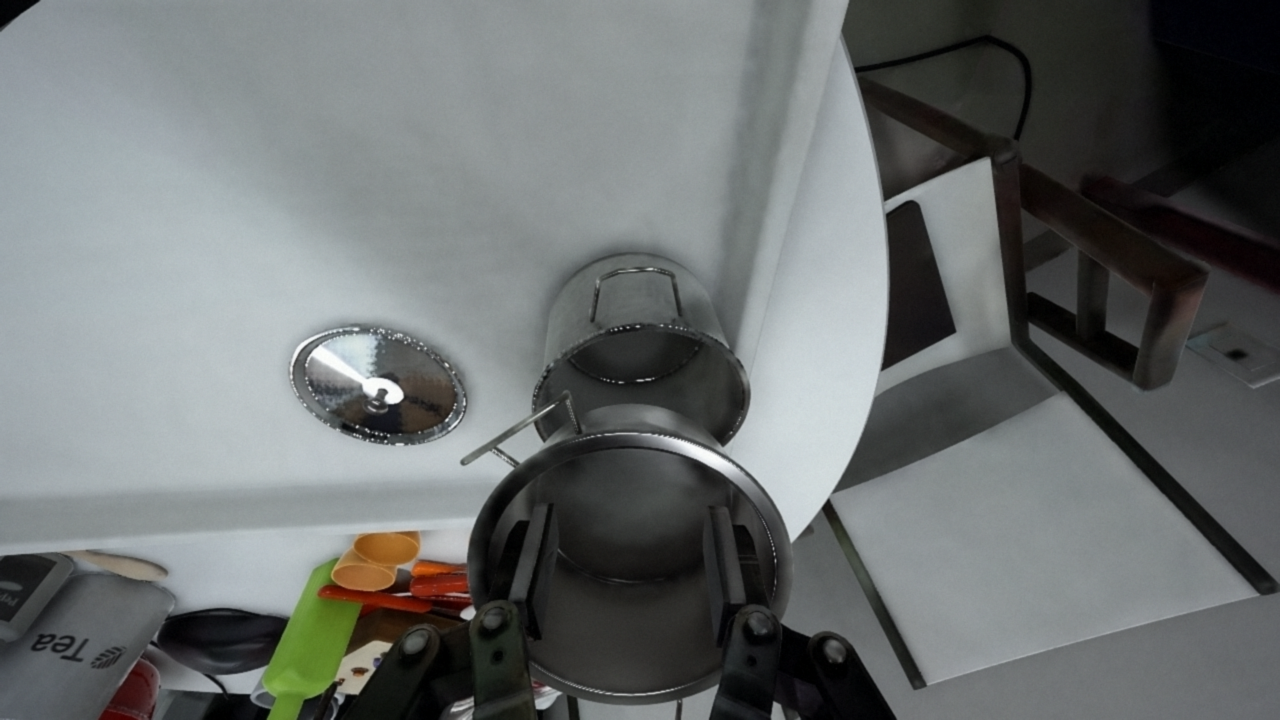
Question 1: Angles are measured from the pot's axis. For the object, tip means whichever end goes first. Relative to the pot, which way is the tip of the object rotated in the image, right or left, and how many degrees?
Right, 3.0 degrees
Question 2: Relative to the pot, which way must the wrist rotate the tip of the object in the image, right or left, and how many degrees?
Left, 3.0 degrees
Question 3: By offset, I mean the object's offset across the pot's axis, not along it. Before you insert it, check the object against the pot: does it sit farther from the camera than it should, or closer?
Farther
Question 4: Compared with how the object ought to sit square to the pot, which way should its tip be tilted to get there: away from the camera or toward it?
Toward it
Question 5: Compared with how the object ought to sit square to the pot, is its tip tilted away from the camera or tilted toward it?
Away from the camera
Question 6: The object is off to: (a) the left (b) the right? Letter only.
a
